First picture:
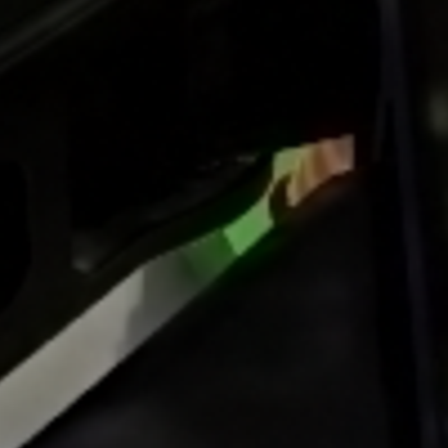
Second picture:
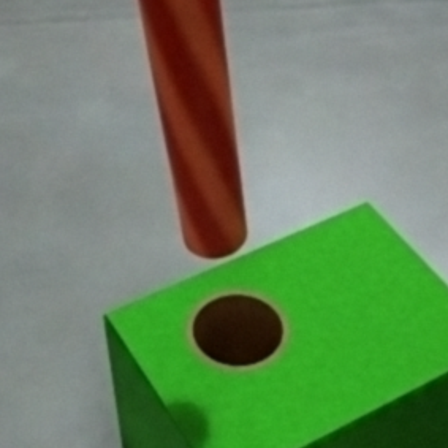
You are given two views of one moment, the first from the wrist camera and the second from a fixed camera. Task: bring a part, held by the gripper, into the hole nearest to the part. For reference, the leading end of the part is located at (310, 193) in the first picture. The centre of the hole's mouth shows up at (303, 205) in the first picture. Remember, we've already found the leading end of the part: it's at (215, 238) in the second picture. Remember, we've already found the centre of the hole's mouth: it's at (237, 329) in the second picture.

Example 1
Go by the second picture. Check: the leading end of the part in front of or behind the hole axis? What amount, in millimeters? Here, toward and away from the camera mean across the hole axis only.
1.0 mm in front
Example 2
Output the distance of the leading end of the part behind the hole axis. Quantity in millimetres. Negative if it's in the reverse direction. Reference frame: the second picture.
-1.0
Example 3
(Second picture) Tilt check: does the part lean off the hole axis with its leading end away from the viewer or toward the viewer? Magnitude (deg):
3° toward
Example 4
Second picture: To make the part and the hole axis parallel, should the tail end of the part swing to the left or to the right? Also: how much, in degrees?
7° right
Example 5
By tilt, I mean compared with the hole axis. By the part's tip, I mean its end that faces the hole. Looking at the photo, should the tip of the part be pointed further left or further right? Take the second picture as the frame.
It should be pointed further left.
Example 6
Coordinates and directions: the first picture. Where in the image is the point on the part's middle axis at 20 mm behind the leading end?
(323, 168)
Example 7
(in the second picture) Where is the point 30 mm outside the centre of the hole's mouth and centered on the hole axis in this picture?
(244, 182)
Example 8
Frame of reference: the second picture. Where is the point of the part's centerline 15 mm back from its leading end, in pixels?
(201, 147)
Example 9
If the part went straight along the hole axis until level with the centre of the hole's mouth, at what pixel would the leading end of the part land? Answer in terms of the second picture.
(214, 333)
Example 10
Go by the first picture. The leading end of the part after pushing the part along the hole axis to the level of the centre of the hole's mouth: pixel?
(285, 208)
